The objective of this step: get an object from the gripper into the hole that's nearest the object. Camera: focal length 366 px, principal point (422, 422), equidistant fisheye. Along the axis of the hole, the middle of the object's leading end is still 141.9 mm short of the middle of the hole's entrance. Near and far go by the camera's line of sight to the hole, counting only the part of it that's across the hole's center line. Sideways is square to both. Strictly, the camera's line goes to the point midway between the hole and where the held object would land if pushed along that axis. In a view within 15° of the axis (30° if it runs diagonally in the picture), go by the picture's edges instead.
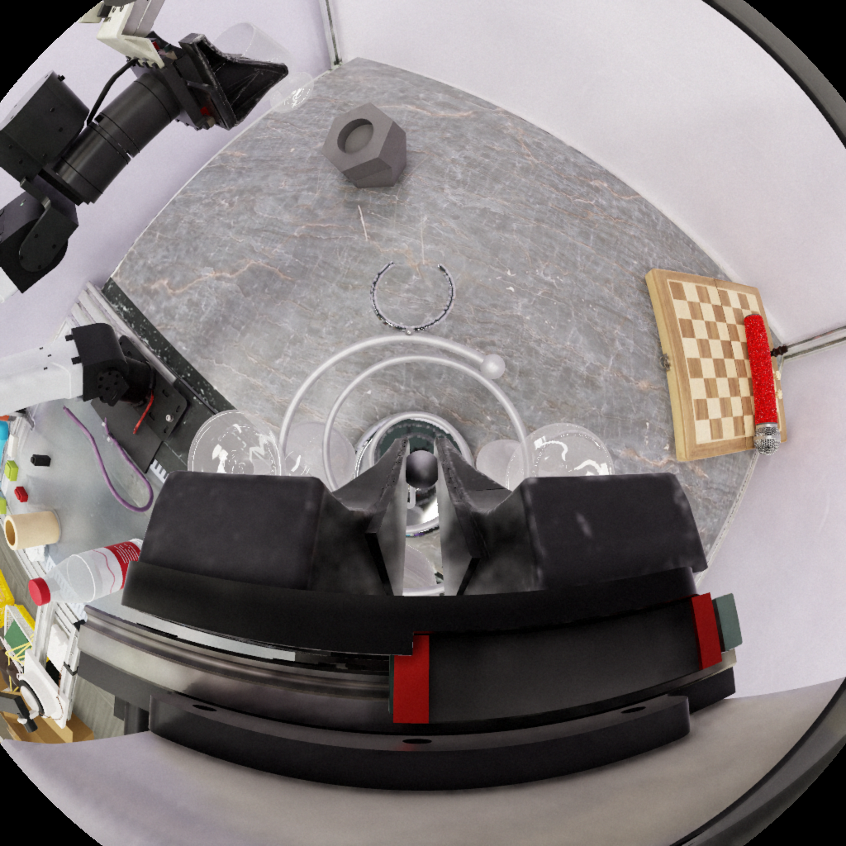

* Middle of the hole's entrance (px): (354, 135)
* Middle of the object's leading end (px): (292, 92)
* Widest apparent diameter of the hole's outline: 41 px
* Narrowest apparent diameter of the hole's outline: 29 px
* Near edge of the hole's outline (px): (367, 144)
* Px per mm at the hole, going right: 0.7
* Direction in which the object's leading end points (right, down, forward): [0.26, -0.31, 0.91]
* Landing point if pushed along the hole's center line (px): (358, 137)
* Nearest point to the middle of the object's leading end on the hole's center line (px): (289, 92)

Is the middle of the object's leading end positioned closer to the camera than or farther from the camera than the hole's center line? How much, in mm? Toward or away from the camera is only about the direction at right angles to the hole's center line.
Closer, 6.6 mm

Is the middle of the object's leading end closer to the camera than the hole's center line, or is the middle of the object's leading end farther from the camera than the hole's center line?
Closer

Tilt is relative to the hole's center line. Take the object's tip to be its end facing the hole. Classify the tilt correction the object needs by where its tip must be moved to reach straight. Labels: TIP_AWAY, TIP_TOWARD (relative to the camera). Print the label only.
TIP_TOWARD

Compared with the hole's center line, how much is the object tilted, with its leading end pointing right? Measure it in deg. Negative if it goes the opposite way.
-2.4

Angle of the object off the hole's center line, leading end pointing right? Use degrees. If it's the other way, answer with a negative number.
-2.4
